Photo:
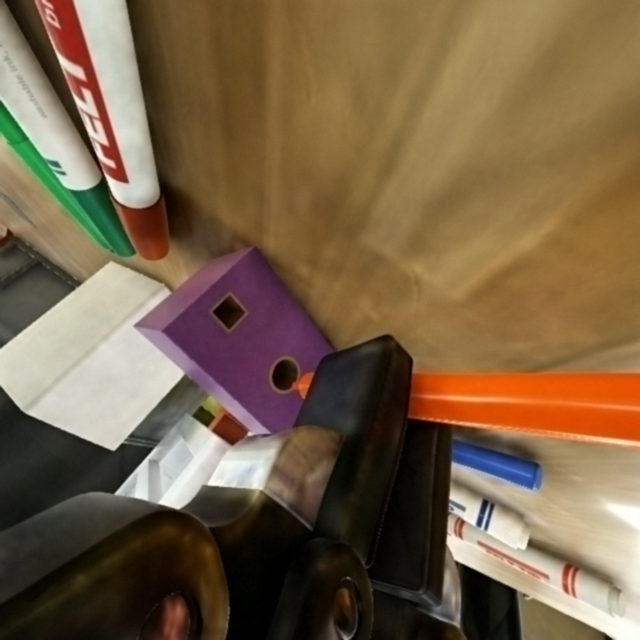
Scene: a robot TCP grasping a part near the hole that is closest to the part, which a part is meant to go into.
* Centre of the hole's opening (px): (285, 374)
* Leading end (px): (294, 385)
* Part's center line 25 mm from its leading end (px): (343, 388)
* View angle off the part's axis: 32°
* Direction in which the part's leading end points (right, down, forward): [-0.60, 0.13, 0.79]
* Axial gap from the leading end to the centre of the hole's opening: 9 mm
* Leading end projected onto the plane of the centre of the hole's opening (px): (278, 380)
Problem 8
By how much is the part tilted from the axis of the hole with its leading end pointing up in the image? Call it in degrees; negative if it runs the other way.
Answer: -7
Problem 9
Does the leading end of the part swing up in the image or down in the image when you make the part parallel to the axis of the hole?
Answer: Up
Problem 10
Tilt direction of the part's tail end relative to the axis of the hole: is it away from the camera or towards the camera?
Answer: Towards
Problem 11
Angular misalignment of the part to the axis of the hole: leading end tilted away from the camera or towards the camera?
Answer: Away
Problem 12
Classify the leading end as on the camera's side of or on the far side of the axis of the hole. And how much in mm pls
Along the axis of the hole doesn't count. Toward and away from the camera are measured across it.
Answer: 2 mm to the camera's side
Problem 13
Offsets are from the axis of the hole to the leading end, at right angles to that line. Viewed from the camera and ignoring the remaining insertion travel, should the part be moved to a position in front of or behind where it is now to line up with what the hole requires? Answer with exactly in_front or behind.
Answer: behind
